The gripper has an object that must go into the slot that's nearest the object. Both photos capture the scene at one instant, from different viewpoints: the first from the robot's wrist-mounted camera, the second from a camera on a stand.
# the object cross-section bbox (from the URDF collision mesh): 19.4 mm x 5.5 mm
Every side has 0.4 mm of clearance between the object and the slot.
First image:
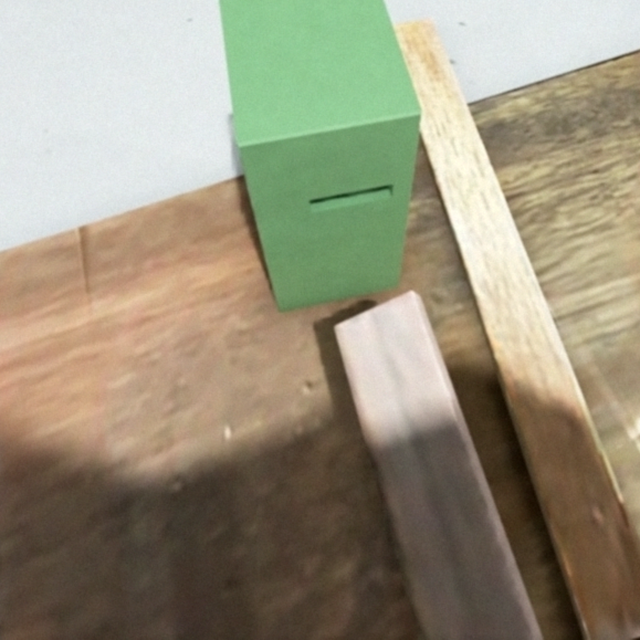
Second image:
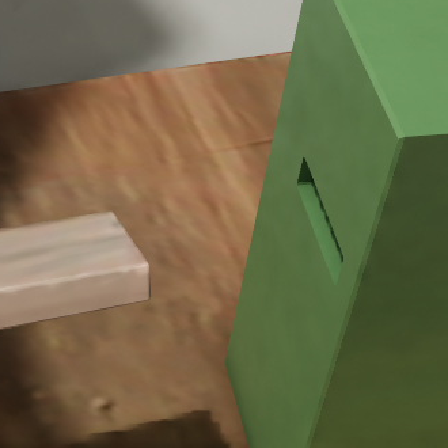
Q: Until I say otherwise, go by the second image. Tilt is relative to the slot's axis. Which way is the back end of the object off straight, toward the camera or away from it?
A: Toward the camera, by 2°.
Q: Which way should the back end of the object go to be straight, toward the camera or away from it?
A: Away from the camera, by 2°.
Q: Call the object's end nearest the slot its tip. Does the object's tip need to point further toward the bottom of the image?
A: Yes
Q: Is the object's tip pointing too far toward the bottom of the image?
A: No
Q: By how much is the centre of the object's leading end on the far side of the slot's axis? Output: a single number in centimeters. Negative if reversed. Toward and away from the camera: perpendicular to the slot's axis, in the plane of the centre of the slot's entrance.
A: 0.2
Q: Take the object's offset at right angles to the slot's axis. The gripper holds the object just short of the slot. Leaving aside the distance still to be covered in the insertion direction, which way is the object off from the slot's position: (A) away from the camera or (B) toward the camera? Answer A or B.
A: A
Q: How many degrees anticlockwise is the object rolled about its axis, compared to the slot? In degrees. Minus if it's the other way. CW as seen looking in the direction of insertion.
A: 25
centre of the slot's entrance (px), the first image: (351, 198)
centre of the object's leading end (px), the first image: (376, 310)
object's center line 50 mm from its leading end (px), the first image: (463, 588)
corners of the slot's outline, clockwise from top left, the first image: (309, 200), (393, 184), (392, 197), (310, 213)
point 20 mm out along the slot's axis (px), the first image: (370, 277)
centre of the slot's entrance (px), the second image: (319, 219)
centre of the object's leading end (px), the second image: (131, 253)
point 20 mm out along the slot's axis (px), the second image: (179, 234)
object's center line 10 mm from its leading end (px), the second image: (55, 267)
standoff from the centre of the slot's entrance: 2.6 cm
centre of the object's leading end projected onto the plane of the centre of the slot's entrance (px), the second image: (315, 234)
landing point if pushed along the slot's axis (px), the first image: (351, 204)
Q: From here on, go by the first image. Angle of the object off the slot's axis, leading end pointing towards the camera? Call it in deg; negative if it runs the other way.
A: 2
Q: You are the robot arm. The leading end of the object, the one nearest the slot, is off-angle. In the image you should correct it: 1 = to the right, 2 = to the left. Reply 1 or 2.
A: 1
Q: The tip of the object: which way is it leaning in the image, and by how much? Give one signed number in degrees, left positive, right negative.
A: 4°
